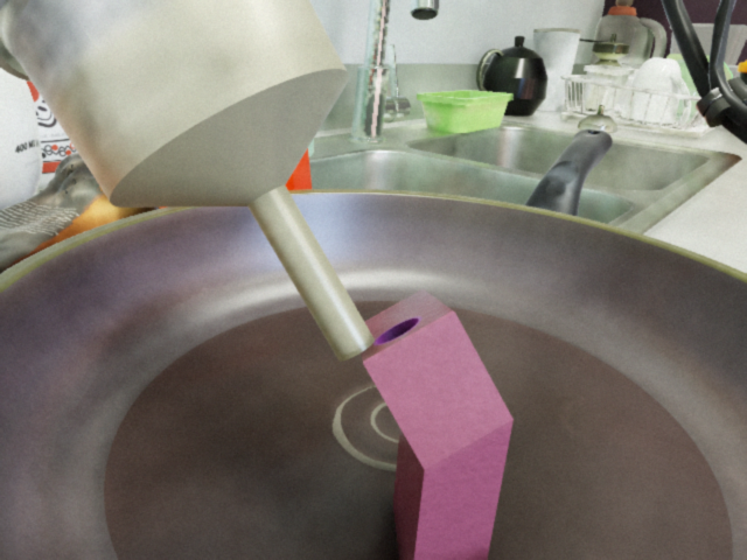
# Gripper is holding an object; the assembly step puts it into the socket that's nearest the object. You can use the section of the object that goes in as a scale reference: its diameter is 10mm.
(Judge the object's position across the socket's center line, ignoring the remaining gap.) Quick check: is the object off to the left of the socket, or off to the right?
It's off to the left.

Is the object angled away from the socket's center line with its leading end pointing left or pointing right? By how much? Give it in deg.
0 deg

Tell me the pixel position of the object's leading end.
x=356, y=349

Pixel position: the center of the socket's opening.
x=397, y=330

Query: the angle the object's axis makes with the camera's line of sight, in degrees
78 deg

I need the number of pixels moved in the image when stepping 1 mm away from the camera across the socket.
0.9

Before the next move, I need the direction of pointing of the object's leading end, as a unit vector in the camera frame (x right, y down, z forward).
[0.49, 0.86, 0.12]

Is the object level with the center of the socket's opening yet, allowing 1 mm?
Yes

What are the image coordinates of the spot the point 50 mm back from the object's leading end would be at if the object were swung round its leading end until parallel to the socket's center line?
x=251, y=166

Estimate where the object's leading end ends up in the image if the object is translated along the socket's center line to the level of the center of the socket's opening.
x=358, y=352

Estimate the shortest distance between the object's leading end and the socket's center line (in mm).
10.9 mm
